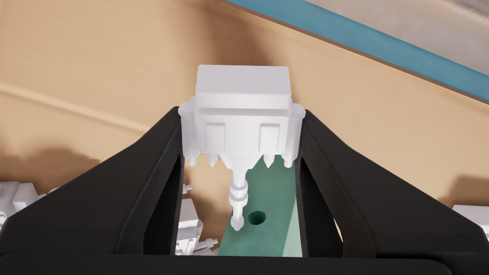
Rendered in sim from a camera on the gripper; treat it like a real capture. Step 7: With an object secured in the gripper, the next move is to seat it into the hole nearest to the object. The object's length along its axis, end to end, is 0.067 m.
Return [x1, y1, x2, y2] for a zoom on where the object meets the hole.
[170, 155, 290, 275]
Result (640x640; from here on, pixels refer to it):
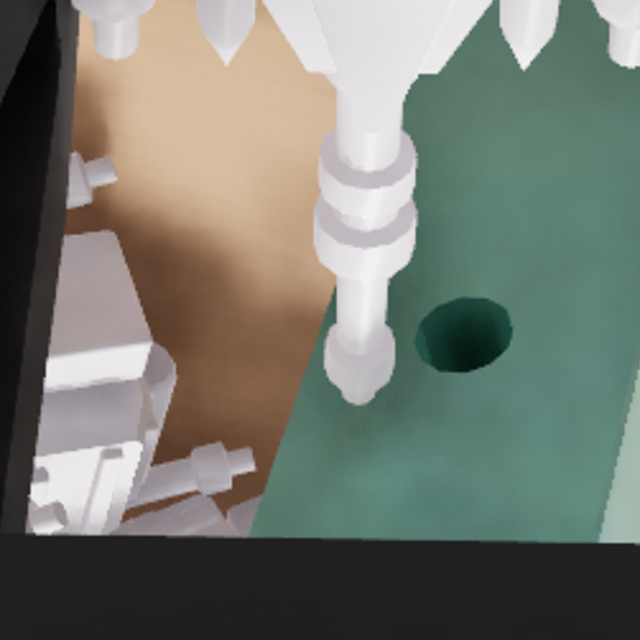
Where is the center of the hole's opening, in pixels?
(464, 334)
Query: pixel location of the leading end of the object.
(358, 391)
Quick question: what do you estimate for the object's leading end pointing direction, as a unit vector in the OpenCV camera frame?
[-0.03, 0.74, 0.67]
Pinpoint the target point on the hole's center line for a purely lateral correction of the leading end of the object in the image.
(455, 302)
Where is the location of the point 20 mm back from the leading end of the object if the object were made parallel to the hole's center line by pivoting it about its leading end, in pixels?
(289, 171)
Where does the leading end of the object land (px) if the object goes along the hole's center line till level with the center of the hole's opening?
(368, 422)
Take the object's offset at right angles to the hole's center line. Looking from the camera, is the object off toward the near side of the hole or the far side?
Near side
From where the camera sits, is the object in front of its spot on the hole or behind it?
in front
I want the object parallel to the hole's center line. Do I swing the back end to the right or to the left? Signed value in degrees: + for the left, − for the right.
+12
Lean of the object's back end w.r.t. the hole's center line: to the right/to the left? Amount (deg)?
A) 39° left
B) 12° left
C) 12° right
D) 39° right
C
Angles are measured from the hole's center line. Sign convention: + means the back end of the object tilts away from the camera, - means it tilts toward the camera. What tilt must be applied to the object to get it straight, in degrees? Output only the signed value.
+6
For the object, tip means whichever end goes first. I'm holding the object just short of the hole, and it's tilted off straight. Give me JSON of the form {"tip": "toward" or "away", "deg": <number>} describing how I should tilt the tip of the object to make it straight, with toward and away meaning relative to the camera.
{"tip": "toward", "deg": 6}
